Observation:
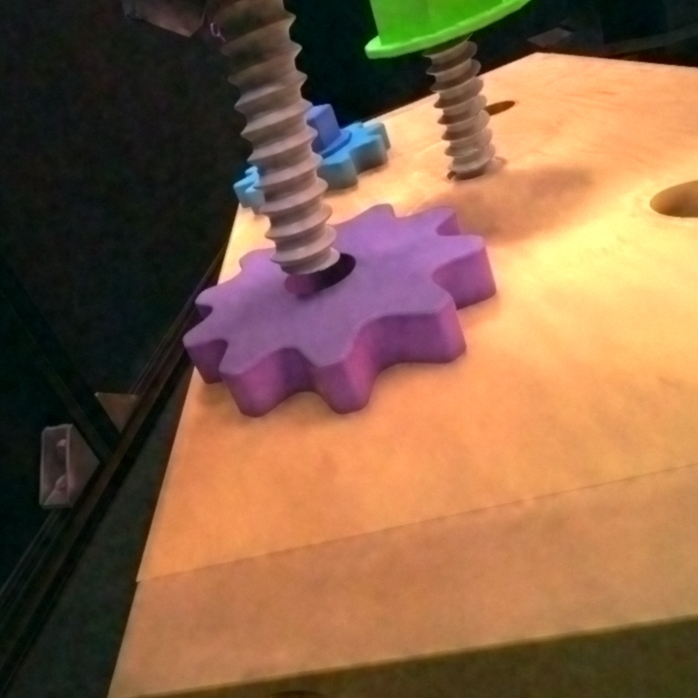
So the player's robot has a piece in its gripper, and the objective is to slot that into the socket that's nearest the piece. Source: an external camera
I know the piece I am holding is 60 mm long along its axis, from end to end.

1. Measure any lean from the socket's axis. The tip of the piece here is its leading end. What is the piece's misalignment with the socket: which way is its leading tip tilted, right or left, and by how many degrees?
Left, 10 degrees

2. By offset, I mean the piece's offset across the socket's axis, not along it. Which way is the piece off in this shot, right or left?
It's off to the left.

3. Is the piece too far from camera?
No

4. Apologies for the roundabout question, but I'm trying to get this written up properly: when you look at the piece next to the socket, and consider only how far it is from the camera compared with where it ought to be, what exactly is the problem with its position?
It's too close to the camera

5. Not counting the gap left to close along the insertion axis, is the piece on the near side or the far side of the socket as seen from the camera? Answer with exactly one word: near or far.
near

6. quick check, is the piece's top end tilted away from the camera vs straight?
yes
